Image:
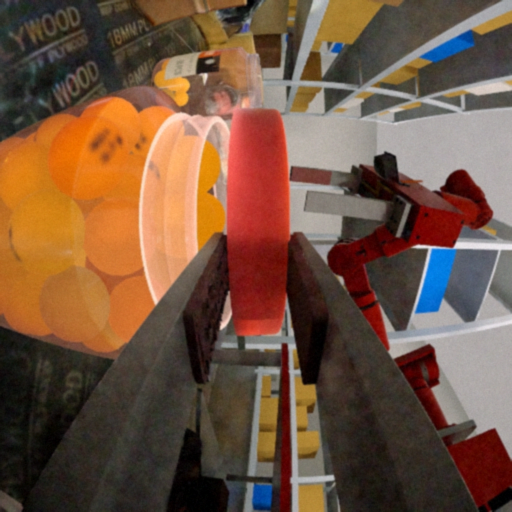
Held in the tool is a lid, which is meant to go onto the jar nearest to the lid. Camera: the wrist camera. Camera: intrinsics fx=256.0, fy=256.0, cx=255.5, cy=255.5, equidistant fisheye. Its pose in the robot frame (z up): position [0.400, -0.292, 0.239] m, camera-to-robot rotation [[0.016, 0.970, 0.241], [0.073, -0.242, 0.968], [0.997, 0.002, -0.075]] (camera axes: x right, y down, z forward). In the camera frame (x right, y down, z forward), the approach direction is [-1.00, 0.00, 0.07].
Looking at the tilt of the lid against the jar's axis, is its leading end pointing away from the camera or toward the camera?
Toward

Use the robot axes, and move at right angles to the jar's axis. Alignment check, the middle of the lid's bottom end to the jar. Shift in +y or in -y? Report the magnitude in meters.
Hard to tell from this view: probably between 0.008 m -y and 0.004 m +y. A closer look or another angle would help.

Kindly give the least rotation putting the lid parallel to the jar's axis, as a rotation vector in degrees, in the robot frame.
[4, -1, 0]

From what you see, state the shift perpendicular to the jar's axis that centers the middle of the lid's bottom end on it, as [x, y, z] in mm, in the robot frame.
[0.6, 2.2, 0.0]

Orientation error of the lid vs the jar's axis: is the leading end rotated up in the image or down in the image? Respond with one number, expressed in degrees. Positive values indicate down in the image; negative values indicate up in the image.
0

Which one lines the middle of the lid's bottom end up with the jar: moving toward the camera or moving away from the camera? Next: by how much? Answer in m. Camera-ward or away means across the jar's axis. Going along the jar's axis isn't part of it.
Can't tell exactly from this view: probably between 0.008 m toward and 0.006 m away. A closer look or another angle would help.
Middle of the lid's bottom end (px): (239, 221)
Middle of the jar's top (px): (226, 222)
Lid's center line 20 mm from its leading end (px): (274, 221)
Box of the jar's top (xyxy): [194, 115, 240, 330]
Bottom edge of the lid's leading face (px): (240, 326)
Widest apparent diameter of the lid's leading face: 227 px
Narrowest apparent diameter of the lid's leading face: 17 px
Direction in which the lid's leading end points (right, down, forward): [-1.00, 0.00, 0.00]
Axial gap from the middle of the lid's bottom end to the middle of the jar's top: 0.008 m
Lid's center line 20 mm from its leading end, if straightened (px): (274, 221)
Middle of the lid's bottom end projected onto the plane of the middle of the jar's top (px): (225, 222)
